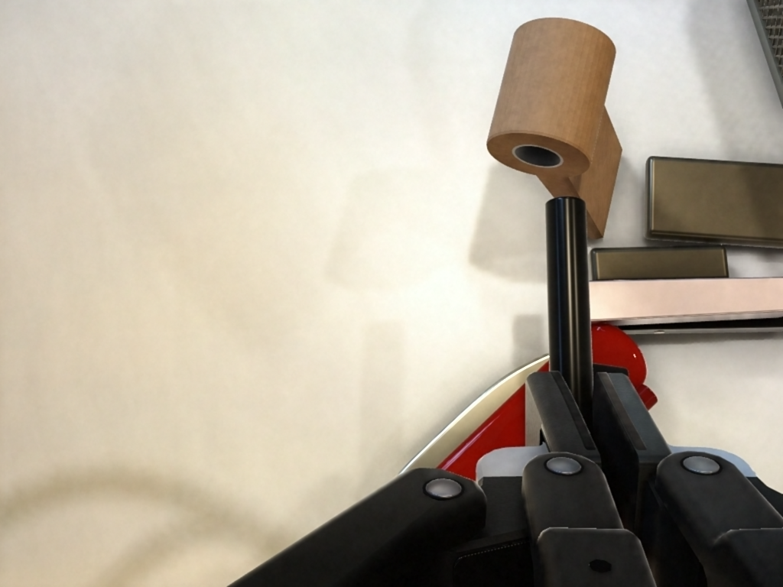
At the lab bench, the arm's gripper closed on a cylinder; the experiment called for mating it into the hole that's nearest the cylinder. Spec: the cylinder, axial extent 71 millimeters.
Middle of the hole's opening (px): (537, 156)
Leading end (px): (565, 202)
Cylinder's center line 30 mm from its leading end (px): (569, 339)
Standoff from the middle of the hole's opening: 10.6 mm
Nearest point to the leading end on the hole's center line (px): (527, 200)
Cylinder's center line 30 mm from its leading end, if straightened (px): (534, 336)
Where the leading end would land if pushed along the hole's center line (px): (575, 157)

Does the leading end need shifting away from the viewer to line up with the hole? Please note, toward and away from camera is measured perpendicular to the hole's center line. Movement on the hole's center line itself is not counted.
Yes

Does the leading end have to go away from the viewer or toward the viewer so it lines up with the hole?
Away

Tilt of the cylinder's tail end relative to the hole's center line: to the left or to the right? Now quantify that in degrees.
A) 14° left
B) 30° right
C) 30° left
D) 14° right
D

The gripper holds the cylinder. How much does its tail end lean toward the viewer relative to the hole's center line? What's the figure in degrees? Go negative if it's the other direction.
0
